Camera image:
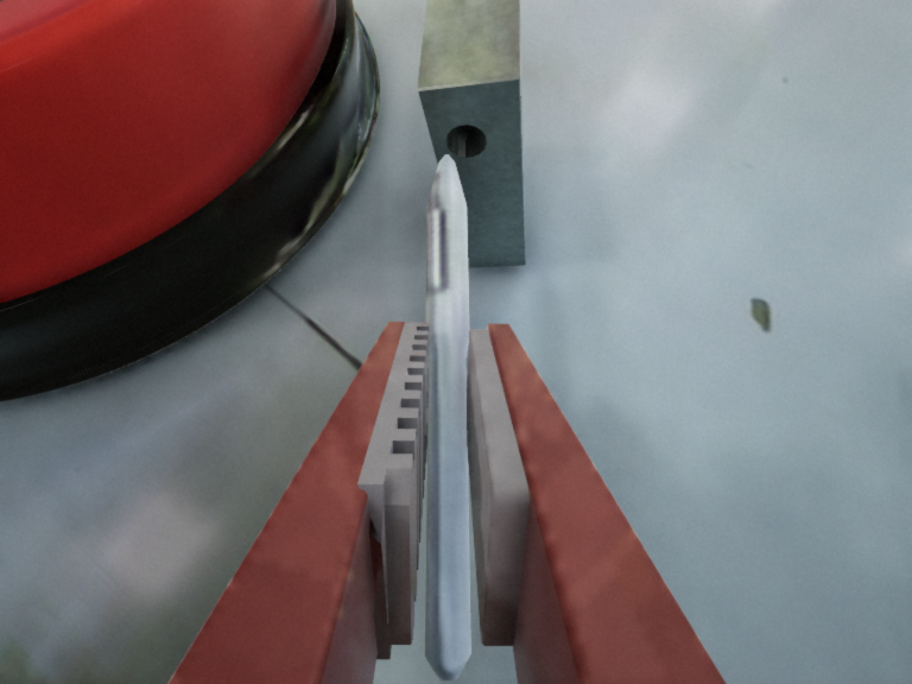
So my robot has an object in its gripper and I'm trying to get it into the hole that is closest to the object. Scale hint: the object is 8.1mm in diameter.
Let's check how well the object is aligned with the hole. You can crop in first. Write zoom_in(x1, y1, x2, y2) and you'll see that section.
zoom_in(340, 60, 570, 290)
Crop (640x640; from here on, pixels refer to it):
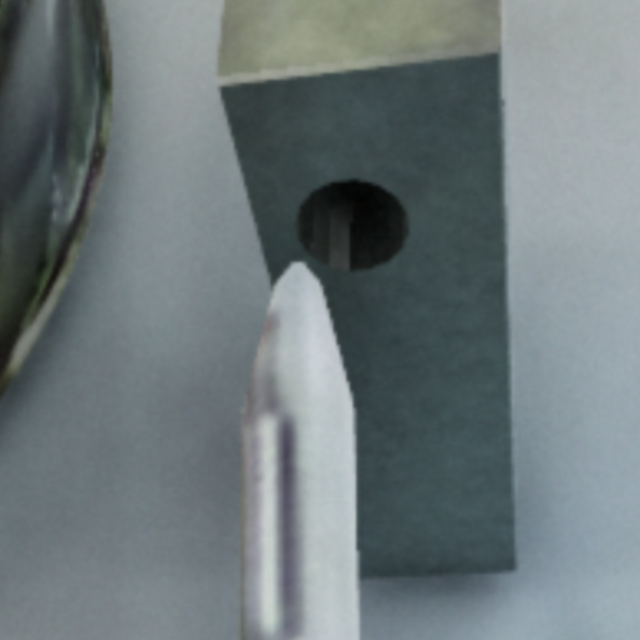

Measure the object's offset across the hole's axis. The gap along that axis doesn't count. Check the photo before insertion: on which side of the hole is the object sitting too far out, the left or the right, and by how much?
The left, 4 mm

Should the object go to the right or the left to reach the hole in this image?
The right

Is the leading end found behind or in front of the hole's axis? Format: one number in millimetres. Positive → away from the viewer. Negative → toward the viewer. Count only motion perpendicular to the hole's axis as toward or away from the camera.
0
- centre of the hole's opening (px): [352, 227]
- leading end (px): [298, 266]
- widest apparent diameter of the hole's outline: 112 px
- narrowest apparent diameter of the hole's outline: 89 px
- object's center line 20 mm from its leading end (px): [298, 482]
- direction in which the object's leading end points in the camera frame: [-0.01, -0.93, 0.37]
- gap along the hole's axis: 4 mm
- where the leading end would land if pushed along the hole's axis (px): [300, 226]
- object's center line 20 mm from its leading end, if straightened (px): [283, 480]
